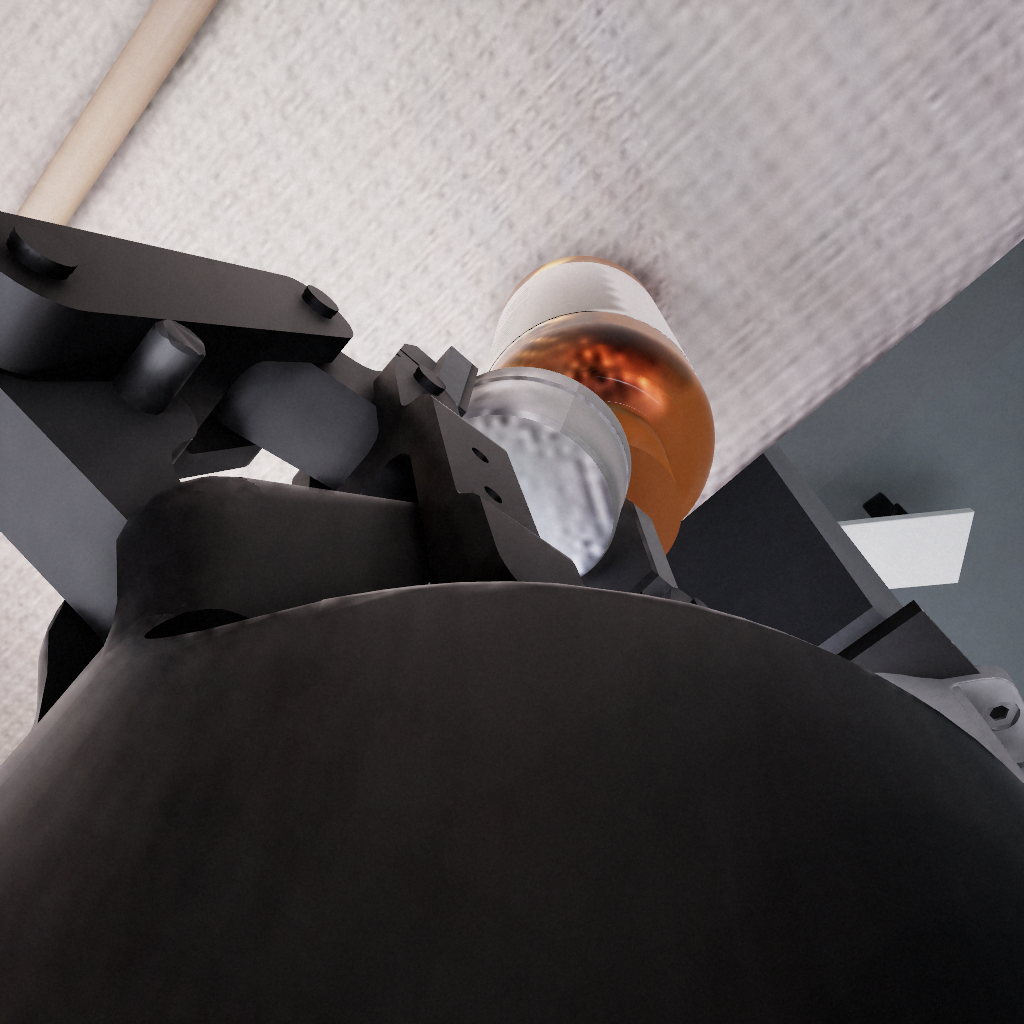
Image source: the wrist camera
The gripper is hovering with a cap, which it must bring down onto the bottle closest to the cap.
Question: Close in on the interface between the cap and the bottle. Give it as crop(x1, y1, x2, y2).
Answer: crop(310, 180, 910, 780)
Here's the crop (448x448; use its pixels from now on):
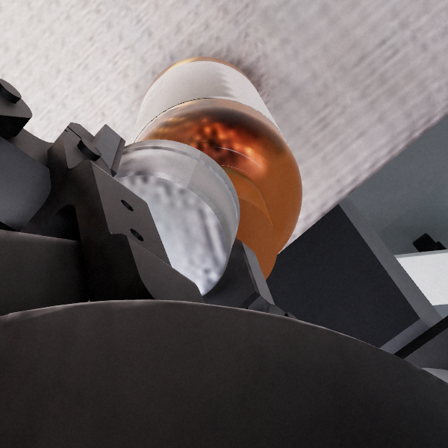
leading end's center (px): (163, 209)
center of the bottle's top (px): (217, 251)
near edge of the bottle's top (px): (211, 195)
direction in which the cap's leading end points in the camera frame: [0.19, -0.54, 0.82]
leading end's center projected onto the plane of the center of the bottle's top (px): (163, 202)
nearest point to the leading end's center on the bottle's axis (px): (218, 259)
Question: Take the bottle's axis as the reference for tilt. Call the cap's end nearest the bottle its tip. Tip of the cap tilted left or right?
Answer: Right
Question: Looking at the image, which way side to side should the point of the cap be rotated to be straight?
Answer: Left
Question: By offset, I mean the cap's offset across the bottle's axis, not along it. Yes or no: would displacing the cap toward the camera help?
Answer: No
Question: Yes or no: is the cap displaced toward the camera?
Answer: Yes
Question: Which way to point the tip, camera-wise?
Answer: Away from the camera.
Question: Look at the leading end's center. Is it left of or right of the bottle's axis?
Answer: left
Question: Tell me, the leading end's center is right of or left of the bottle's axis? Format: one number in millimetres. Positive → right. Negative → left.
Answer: -13
